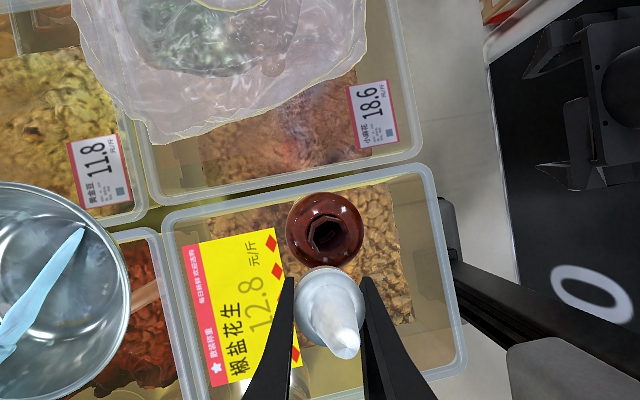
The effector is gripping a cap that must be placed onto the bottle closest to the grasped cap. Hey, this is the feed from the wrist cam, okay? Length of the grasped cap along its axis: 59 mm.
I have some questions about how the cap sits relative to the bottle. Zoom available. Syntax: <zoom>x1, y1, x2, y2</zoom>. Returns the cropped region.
<zoom>110, 80, 430, 400</zoom>
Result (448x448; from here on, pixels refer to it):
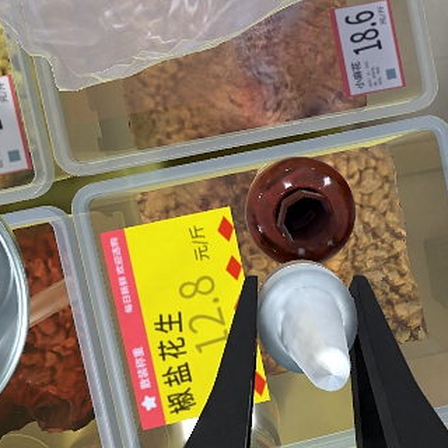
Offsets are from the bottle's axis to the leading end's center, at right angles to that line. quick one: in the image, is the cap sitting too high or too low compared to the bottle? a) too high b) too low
b
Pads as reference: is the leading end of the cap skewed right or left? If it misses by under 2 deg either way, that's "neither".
neither
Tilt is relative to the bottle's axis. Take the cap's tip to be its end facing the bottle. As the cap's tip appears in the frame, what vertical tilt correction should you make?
Tip tilted up
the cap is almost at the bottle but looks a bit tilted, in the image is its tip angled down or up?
its tip is angled down.
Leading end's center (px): (301, 305)
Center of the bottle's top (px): (308, 221)
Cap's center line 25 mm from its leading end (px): (310, 326)
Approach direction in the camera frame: [-0.07, -0.02, 1.00]
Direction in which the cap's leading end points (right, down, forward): [-0.08, 0.10, 0.99]
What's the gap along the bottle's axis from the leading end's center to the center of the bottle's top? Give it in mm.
Hard to tell when looking along the axis: roughly 18 to 36 mm. A look from the side would help.
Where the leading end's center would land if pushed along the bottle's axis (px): (293, 276)
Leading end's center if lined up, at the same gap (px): (319, 237)
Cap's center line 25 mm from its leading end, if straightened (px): (309, 338)
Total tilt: 7 deg
